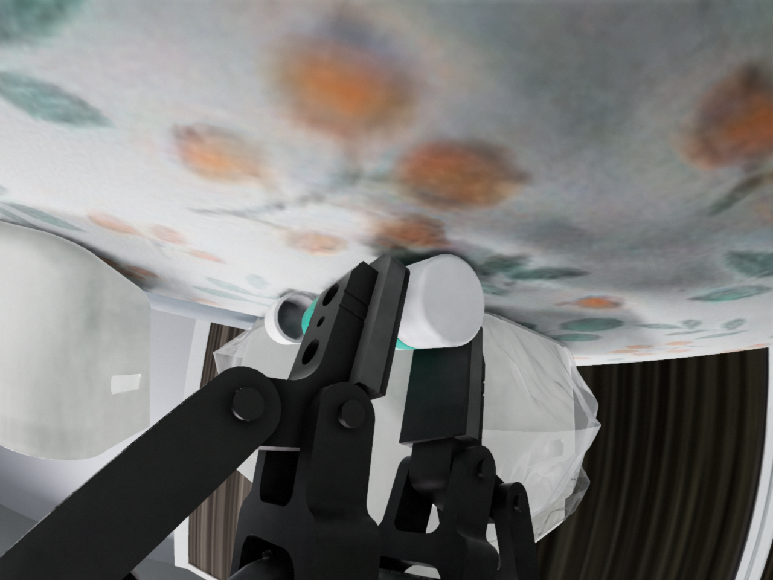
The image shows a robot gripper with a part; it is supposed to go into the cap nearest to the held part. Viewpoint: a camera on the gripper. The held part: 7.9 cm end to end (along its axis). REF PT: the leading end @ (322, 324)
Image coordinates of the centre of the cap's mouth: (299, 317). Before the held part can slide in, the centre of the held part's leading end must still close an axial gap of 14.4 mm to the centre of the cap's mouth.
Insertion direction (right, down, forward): [-0.49, 0.16, 0.86]
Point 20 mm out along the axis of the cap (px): (312, 313)
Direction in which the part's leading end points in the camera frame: [-0.57, 0.16, 0.81]
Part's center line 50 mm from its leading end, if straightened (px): (377, 313)
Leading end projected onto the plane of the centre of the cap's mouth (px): (311, 326)

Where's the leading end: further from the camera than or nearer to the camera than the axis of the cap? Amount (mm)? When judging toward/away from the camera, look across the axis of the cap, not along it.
Further, 4.9 mm

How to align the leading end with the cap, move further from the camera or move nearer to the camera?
Nearer

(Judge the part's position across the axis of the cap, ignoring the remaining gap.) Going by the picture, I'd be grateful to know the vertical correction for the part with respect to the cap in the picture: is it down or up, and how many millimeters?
Up, 5.8 mm

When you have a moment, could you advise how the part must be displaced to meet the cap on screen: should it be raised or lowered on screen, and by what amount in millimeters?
Raised, 5.8 mm

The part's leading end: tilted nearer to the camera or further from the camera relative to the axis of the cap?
Nearer

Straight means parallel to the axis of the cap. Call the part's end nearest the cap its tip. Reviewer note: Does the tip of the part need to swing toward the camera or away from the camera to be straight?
The tip needs to swing 5° away from the camera.
